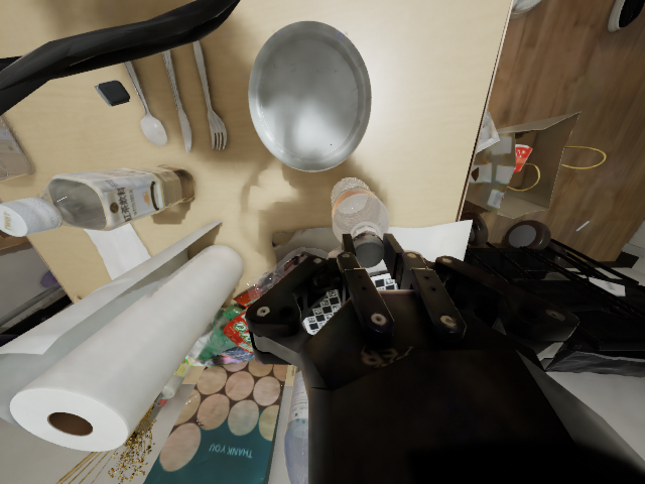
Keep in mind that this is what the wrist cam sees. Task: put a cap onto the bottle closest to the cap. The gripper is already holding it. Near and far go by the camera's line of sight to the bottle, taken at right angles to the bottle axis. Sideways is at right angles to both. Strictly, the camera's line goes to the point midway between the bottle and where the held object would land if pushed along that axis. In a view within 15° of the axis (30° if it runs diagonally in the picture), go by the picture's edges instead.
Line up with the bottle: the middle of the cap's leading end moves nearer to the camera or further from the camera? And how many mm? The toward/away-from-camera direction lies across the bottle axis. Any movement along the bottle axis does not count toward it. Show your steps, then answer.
Leading end at (366, 248), bottle at (366, 240)
Gap along the axis ≈ 18.8 mm
Pushed straight on, it lands at (362, 239)
Its miss has a component of 2.9 px nearer to the camera
Scale that way ≈ 0.96 px/mm
Offset = 2.9 / 0.96 = 3.0 mm
Answer: Further, 3.0 mm
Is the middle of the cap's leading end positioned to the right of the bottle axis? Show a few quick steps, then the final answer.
Leading end at (366, 248), bottle at (366, 240)
Gap along the axis ≈ 18.8 mm
Pushed straight on, it lands at (362, 239)
Its miss has a component of 3.3 px to the left
Scale that way ≈ 1.09 px/mm
Offset = 3.3 / 1.09 = 3.0 mm
Answer: No
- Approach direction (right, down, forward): [0.03, -0.42, 0.91]
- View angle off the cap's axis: 33 degrees
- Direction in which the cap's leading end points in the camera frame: [0.03, -0.49, 0.87]
